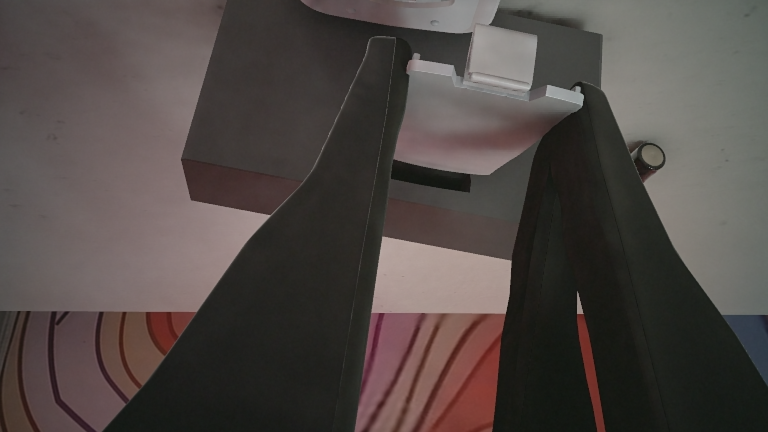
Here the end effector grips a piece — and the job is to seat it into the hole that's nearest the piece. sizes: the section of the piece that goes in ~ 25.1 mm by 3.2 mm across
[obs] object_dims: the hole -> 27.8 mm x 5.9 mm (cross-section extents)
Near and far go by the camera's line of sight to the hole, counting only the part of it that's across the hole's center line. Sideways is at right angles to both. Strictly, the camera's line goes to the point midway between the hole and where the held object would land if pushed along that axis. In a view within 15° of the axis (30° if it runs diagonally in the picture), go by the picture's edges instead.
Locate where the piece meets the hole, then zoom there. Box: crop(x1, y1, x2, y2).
crop(300, 0, 610, 310)
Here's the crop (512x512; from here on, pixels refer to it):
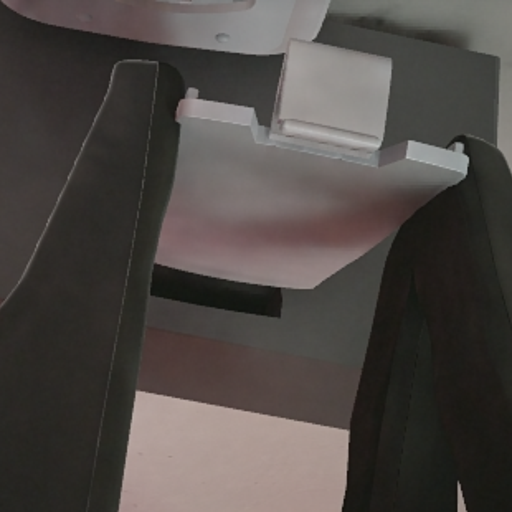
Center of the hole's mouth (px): [184, 283]
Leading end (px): [215, 268]
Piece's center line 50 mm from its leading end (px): [298, 166]
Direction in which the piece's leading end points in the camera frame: [-0.09, 0.12, 0.99]
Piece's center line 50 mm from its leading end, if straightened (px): [314, 31]
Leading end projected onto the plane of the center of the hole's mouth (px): [203, 296]
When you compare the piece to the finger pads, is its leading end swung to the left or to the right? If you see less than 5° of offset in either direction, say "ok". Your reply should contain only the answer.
ok
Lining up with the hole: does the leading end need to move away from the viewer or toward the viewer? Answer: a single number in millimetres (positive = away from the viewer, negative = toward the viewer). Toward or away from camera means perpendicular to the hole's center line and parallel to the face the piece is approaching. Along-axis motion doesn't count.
0.9
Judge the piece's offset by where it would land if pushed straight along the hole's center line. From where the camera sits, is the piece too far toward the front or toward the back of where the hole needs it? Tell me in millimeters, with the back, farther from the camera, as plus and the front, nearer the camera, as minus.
-0.9 mm
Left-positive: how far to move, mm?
3.1 mm
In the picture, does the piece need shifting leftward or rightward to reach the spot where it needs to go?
It needs shifting leftward.
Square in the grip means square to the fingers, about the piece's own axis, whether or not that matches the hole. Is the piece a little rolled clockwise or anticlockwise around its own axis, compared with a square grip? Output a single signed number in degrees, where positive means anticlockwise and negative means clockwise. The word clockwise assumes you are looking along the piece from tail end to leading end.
1.1
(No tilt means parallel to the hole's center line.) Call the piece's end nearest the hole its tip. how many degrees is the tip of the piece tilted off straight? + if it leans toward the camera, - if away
-15.8°
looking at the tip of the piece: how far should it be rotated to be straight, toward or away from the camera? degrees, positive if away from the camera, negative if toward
-15.8°
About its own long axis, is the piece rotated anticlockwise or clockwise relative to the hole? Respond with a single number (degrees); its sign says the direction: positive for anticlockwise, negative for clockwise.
0.1
